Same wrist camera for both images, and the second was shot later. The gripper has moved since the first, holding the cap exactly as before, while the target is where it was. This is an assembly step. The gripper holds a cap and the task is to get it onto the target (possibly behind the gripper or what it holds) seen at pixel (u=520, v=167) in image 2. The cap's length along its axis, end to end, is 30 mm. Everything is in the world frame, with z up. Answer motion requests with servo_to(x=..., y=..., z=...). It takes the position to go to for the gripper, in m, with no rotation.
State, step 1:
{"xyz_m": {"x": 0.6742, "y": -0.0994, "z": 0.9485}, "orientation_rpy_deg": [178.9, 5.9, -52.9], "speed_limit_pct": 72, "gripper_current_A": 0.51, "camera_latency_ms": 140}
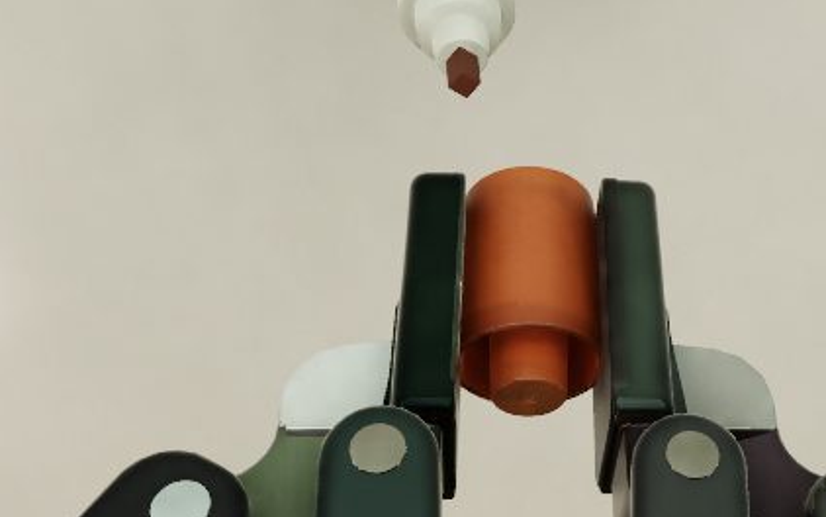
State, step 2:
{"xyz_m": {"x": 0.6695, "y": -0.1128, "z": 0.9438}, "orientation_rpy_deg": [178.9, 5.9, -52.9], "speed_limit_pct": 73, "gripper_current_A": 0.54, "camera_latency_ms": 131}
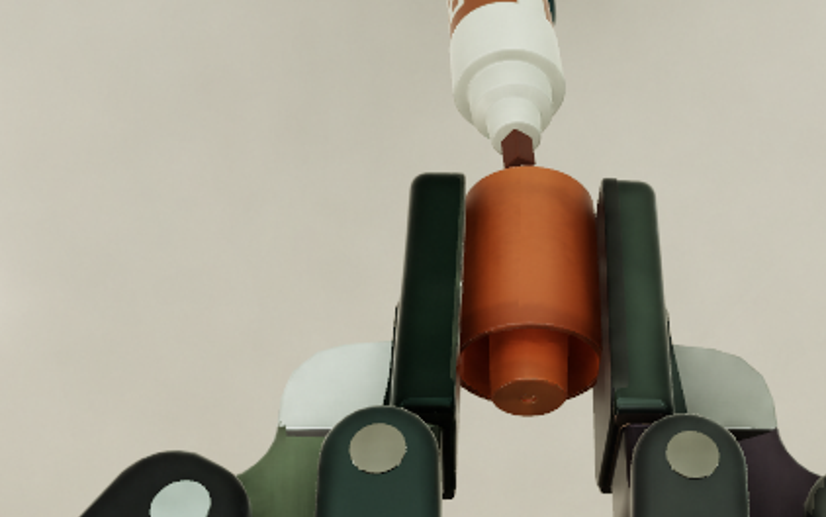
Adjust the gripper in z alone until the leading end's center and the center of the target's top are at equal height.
servo_to(x=0.6695, y=-0.1128, z=0.9321)
